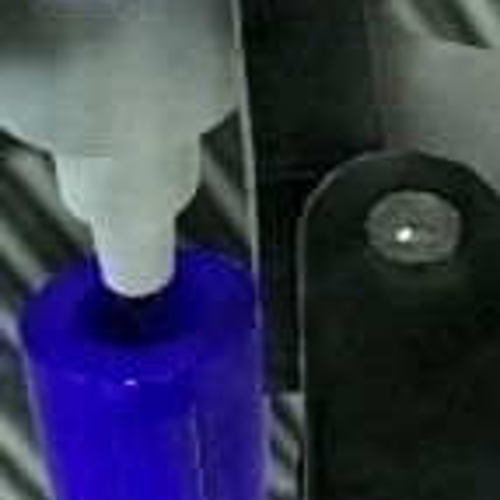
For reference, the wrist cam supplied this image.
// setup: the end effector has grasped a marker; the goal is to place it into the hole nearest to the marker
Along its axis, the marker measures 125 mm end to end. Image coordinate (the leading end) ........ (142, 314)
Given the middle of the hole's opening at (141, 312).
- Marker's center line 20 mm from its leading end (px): (130, 199)
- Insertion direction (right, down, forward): [0.06, 0.75, 0.66]
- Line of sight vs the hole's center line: 41 degrees
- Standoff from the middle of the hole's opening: 3.9 mm
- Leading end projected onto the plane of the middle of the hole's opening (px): (145, 343)
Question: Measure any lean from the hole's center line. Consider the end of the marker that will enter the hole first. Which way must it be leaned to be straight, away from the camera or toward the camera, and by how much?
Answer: Toward the camera, 13°
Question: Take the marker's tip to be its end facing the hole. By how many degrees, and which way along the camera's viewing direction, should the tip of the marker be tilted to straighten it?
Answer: 13° toward the camera
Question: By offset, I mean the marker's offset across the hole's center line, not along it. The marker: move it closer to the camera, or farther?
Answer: Farther
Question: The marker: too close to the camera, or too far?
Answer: Too close
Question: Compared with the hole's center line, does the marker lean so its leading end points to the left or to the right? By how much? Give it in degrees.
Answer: 0 degrees
